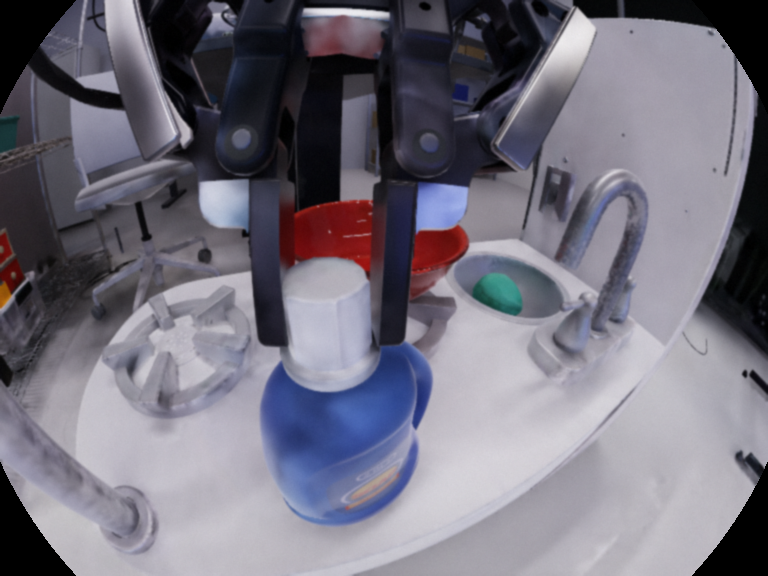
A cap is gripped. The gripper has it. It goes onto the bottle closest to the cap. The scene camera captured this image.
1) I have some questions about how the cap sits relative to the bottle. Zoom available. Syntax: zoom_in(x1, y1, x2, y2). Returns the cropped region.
zoom_in(230, 280, 460, 510)
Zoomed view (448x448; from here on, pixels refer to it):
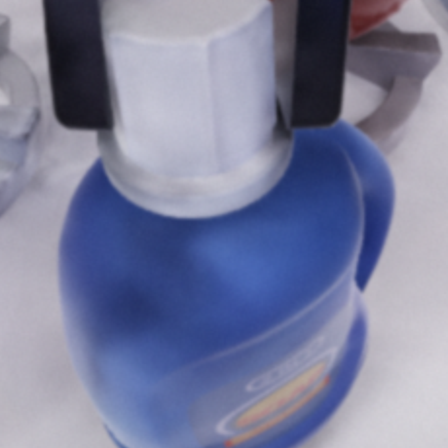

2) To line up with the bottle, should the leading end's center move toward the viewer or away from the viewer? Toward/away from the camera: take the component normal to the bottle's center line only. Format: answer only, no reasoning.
Away

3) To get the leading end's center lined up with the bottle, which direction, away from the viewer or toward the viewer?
Away

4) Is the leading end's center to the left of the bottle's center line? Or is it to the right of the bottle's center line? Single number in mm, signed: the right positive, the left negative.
-1.5

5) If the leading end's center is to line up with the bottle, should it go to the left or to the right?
Right

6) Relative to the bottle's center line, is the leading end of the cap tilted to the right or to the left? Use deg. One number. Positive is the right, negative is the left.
1
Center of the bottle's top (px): [208, 153]
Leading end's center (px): [196, 143]
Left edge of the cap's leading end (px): [102, 150]
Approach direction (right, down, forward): [-0.06, 0.84, 0.54]
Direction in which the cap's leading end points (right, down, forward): [-0.03, 0.84, 0.54]

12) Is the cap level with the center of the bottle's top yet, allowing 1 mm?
No
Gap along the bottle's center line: 4.4 mm
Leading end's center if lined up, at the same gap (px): [207, 132]
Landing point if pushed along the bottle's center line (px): [198, 165]
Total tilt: 1°
